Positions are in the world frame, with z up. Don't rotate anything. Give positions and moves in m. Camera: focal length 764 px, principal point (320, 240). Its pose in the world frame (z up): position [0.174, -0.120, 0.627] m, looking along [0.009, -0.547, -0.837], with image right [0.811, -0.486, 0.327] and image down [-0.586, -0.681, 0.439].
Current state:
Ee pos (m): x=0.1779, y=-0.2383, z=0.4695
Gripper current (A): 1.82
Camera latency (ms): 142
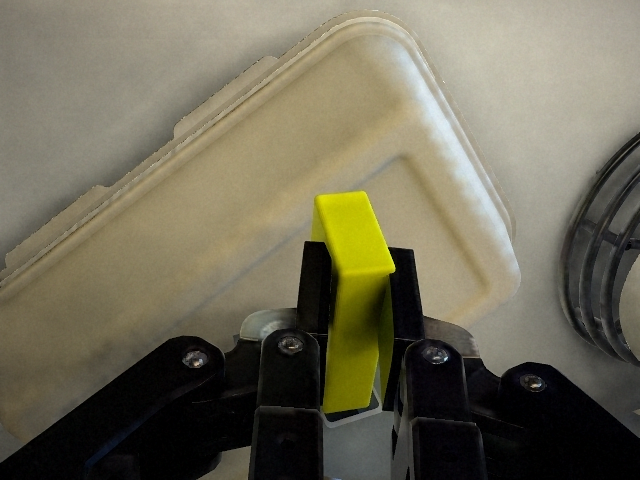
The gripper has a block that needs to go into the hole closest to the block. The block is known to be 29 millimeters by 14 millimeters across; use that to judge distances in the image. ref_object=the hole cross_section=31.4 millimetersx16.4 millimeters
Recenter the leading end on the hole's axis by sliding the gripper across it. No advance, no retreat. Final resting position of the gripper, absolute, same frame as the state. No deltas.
x=0.1787, y=-0.2382, z=0.4682

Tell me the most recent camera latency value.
142 ms
